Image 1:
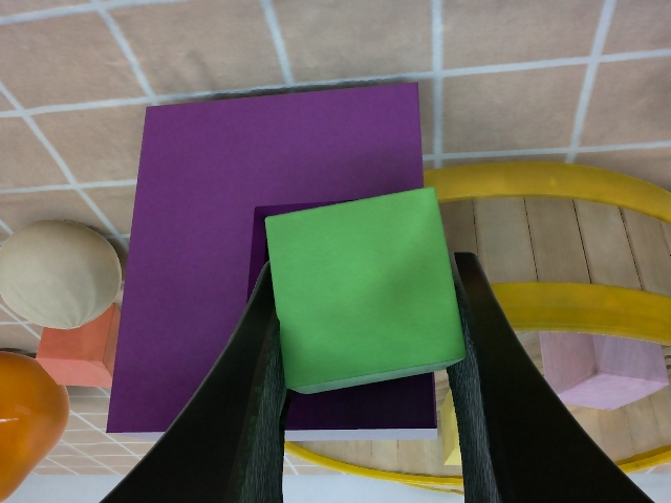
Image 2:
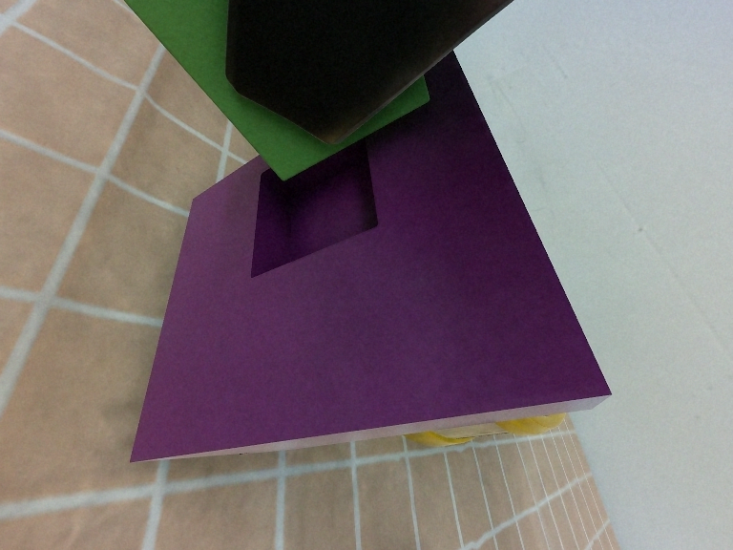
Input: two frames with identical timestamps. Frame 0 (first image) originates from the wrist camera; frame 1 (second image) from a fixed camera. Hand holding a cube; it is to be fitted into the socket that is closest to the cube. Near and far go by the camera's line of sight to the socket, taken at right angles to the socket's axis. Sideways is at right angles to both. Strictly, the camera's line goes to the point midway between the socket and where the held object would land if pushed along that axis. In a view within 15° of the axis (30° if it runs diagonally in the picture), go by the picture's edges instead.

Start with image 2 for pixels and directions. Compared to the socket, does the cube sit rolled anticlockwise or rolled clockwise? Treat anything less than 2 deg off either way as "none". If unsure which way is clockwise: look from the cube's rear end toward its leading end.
Anticlockwise
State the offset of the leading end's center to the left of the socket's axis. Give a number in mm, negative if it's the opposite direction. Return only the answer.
-19.6
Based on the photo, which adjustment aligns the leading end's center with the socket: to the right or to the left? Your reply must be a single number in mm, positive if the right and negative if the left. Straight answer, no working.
-19.6
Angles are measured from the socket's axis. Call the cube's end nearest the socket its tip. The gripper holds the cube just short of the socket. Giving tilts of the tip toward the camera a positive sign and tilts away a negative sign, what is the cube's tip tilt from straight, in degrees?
+2°
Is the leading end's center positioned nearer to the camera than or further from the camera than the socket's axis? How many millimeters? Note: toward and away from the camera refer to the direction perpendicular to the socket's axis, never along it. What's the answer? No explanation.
Further, 6.0 mm
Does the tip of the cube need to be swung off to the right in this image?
Yes.
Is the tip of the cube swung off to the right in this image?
No.
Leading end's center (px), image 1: (366, 311)
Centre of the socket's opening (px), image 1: (316, 263)
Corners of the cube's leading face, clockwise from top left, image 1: (285, 258), (424, 233), (453, 368), (306, 394)
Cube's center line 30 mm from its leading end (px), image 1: (364, 287)
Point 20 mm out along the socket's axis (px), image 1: (301, 235)
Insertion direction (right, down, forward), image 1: [0.15, 0.35, 0.93]
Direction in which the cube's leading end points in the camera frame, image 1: [0.06, 0.25, 0.97]
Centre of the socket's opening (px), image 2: (307, 194)
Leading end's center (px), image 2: (340, 107)
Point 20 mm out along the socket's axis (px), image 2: (240, 135)
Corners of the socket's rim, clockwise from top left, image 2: (260, 173), (361, 110), (378, 225), (249, 282)
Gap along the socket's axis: 6.3 mm
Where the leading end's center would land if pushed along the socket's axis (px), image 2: (354, 127)
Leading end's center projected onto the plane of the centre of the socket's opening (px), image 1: (369, 318)
